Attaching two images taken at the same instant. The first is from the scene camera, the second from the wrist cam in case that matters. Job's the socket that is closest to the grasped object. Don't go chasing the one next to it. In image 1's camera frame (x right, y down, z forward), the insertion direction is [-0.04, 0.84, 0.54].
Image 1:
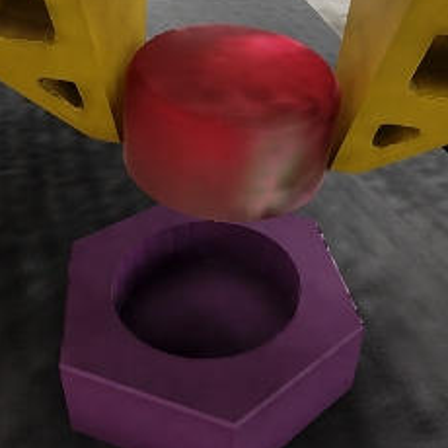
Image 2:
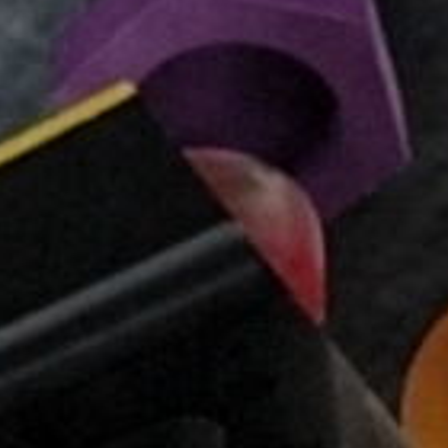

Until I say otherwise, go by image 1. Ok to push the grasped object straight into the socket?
Not yet. Tilt the grasped object's rear end 5° to the left and 3° away from the viewer, pivoting on its leading end. Move the grasped object 3 mm to the left and 3 mm toward the viewer. Then push it straight in.
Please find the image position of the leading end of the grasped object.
(225, 159)
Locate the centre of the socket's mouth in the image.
(207, 280)
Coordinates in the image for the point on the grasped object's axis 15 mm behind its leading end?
(235, 77)
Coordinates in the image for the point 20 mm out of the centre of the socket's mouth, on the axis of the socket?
(207, 191)
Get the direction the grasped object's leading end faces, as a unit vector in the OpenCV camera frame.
[-0.13, 0.80, 0.58]
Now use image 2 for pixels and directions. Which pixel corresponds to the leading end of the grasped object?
(206, 237)
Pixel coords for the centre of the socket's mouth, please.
(233, 130)
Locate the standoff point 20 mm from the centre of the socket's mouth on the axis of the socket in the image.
(232, 218)
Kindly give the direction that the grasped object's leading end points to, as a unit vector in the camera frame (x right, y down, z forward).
[-0.03, -0.42, 0.91]
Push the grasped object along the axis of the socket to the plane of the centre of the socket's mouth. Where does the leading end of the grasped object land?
(209, 127)
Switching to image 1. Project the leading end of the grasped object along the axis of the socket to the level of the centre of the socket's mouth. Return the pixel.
(222, 270)
